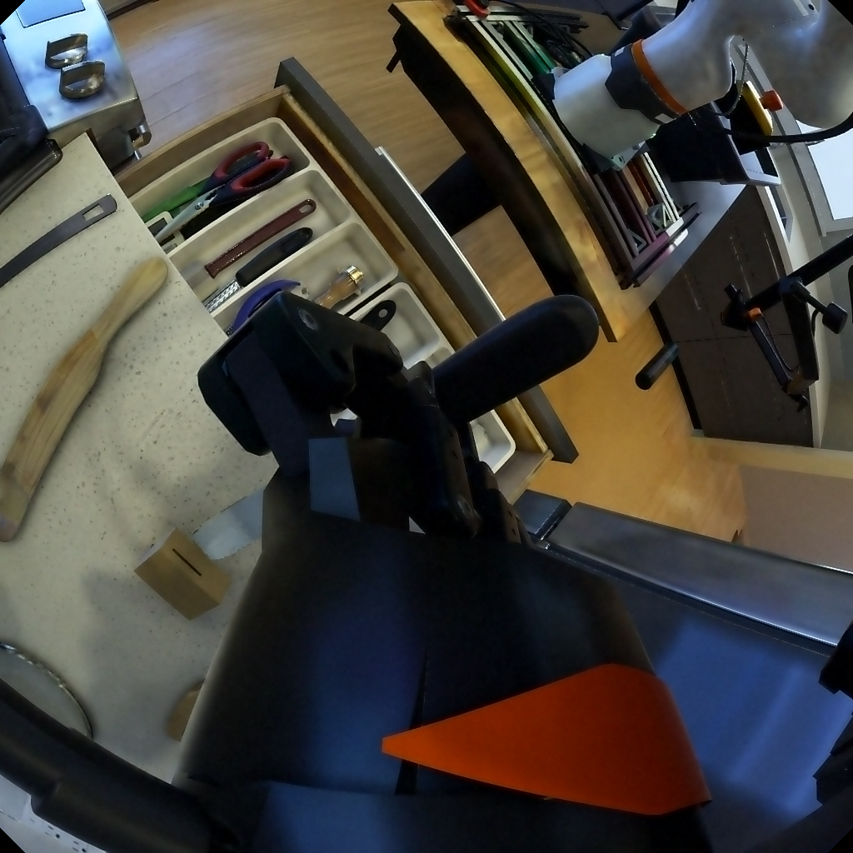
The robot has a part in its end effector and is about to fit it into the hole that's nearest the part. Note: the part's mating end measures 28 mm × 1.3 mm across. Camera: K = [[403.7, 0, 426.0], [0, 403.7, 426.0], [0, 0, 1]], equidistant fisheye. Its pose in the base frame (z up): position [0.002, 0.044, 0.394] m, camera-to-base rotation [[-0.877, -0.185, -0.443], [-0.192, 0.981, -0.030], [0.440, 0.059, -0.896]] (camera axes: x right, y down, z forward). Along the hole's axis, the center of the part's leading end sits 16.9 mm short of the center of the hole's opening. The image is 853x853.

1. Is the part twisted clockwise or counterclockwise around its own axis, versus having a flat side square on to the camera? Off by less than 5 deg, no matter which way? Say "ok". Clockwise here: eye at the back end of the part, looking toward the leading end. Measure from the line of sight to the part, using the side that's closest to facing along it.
Counterclockwise
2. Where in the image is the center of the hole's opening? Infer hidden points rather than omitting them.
(187, 562)
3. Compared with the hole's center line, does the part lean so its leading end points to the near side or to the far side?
Far side
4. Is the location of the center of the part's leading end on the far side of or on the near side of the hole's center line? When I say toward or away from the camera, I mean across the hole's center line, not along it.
Far side
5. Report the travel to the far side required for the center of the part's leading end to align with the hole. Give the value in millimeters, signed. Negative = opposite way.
-2.3
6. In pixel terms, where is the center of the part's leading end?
(198, 550)
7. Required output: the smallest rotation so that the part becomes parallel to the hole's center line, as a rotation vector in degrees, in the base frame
[6, -5, 0]
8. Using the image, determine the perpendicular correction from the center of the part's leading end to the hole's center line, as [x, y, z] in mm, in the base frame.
[-0.2, 2.1, 2.4]
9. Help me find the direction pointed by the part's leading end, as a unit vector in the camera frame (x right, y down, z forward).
[-0.81, 0.48, 0.34]
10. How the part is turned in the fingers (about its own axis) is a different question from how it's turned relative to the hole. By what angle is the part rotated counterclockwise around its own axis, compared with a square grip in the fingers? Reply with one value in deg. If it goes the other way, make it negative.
-5
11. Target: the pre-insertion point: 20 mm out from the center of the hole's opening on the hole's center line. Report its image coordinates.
(200, 552)
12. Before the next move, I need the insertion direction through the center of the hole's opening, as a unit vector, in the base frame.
[0.52, 0.67, -0.52]
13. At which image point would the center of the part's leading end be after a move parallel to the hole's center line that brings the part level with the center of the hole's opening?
(187, 558)
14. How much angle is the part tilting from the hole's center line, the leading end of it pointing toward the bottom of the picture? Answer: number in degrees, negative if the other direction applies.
-2
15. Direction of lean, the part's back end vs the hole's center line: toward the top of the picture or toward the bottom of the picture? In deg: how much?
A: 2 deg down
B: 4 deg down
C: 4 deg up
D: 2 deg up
A
